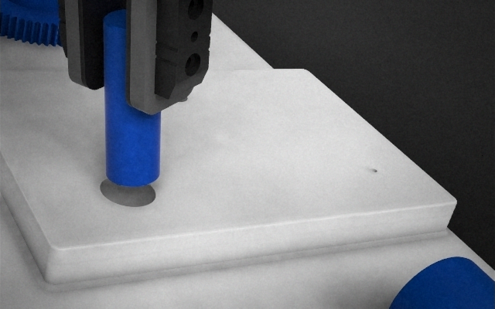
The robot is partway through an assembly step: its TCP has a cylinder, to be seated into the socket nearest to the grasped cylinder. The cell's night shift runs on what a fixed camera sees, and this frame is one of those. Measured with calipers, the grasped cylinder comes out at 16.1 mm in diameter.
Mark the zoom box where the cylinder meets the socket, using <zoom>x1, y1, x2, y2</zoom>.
<zoom>50, 80, 210, 240</zoom>
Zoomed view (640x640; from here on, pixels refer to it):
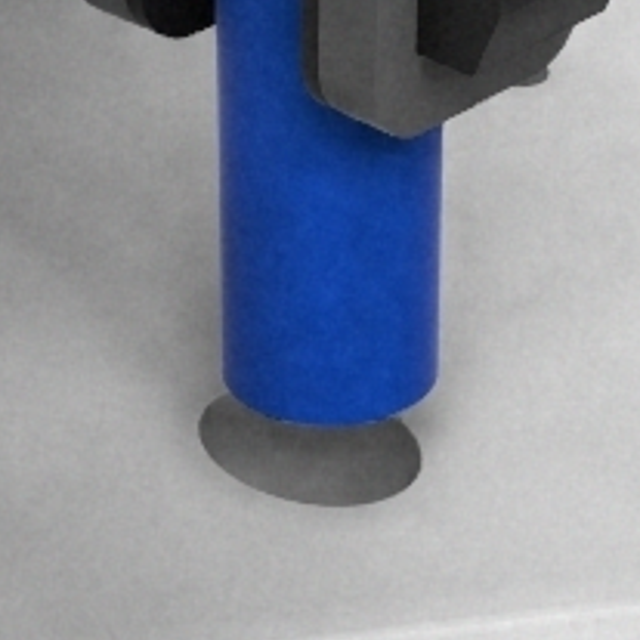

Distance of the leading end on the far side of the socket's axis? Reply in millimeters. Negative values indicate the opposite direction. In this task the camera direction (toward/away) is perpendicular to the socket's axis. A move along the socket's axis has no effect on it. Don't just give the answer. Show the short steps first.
Leading end at [330, 374], socket at [311, 440]
Gap along the axis ≈ 6.4 mm
Pushed straight in, it lands at [315, 444]
Its miss has a component of 2.9 px nearer to the camera
Scale that way ≈ 7.04 px/mm
Offset = 2.9 / 7.04 = 0.4 mm
Final answer: -0.4

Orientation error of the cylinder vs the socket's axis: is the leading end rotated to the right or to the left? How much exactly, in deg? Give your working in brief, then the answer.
Leading end at [330, 374]
20 mm back along its center line: [330, 136]
If it were straight, that would be at [378, 141]
The difference has a component of 48.0 px to the left
At about 13.99 px/mm, that's 48.0 / 13.99 = 3.4 mm
Its tail end leans asin(3.4 / 20) = 10° that way, so its leading end points to the right
Final answer: 10° right
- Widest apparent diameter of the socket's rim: 223 px
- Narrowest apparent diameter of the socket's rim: 117 px
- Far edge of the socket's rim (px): [323, 384]
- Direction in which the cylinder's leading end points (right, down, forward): [-0.07, 0.87, 0.50]
